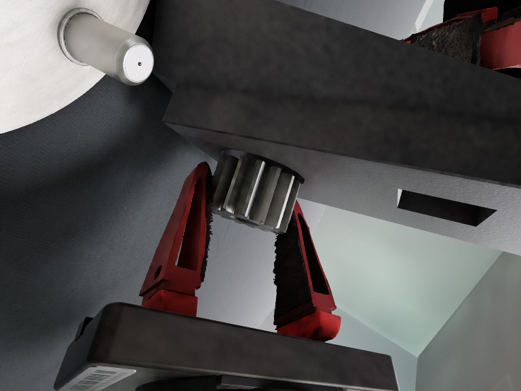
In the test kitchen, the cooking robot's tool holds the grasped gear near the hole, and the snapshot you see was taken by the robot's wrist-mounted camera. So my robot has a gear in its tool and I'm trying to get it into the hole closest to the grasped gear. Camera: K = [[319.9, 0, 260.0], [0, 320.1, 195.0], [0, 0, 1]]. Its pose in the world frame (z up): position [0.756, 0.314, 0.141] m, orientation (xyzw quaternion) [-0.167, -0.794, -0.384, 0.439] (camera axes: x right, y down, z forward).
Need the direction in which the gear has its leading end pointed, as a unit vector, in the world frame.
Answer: [-0.84, -0.48, -0.24]
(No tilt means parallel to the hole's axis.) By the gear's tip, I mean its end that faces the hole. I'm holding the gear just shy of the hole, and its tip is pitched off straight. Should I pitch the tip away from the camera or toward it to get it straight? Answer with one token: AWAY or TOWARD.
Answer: TOWARD
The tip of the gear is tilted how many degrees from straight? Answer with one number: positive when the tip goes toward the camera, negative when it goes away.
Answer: -3°
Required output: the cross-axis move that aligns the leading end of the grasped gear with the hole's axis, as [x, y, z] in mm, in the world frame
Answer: [0.7, -1.6, 1.2]
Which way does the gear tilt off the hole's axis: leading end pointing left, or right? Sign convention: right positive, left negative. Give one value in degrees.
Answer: -1
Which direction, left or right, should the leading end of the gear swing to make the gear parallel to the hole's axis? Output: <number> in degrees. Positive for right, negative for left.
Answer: 1
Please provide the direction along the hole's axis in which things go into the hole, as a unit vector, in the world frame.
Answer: [-0.83, -0.52, -0.21]
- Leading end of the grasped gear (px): (259, 172)
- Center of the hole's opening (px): (262, 168)
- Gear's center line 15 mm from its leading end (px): (250, 201)
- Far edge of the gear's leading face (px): (256, 182)
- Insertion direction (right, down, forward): [0.32, -0.94, 0.14]
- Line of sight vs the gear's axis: 75°
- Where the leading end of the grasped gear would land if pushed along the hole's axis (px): (261, 168)
